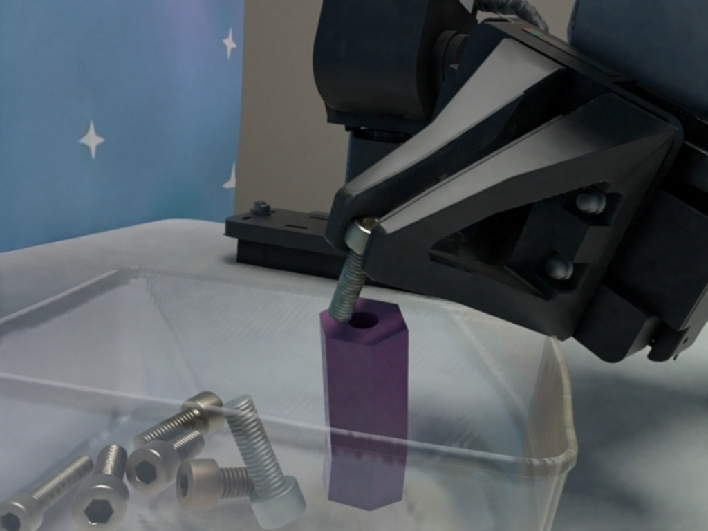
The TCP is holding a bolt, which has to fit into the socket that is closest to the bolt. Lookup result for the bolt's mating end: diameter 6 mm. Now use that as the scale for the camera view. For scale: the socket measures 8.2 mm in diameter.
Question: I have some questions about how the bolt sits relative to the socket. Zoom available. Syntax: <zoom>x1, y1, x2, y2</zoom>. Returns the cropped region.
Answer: <zoom>270, 220, 460, 410</zoom>
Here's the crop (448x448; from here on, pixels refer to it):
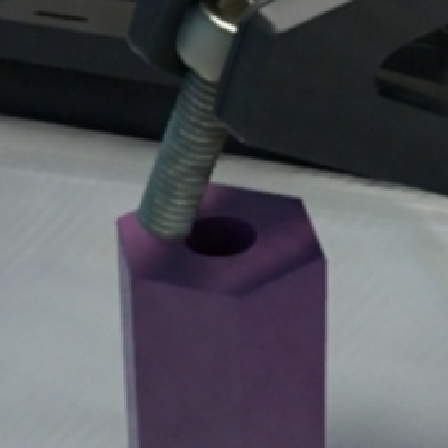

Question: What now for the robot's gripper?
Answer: Swing the bolt's rear end 19 degrees to the left, pivoting on its leading end. Move the bolt 6 mm to the right and 6 mm further from the camera. Then guide it straight in.
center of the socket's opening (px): [219, 236]
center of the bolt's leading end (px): [161, 227]
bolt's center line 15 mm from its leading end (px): [205, 109]
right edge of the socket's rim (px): [257, 235]
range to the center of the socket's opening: 20.5 cm
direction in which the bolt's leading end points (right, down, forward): [-0.30, 0.82, 0.48]
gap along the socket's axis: 5 mm
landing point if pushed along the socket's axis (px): [163, 270]
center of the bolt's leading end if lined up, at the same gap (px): [218, 193]
